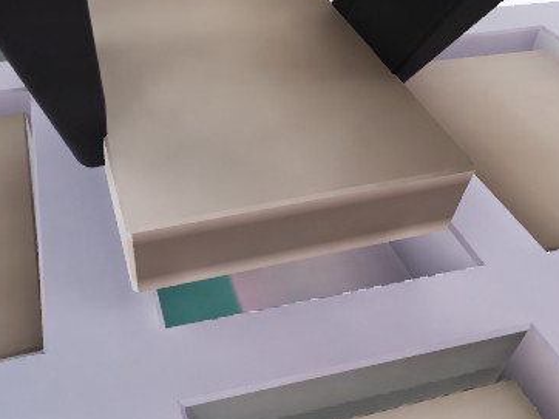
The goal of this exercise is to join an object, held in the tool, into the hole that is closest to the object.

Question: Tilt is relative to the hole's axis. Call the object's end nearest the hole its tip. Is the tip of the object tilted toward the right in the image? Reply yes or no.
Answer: no
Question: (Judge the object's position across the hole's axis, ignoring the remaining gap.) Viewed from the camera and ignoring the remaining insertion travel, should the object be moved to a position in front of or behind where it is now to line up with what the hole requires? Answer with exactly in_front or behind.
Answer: behind
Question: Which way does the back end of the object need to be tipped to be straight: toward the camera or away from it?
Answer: The back end needs to be tipped away from the camera.
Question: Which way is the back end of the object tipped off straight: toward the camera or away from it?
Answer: The back end is tipped toward the camera.
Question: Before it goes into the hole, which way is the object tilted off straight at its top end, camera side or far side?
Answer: Camera side
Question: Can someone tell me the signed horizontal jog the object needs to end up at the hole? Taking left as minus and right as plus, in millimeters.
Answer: +4 mm
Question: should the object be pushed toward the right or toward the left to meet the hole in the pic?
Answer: toward the right
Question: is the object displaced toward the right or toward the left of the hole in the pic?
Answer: toward the left
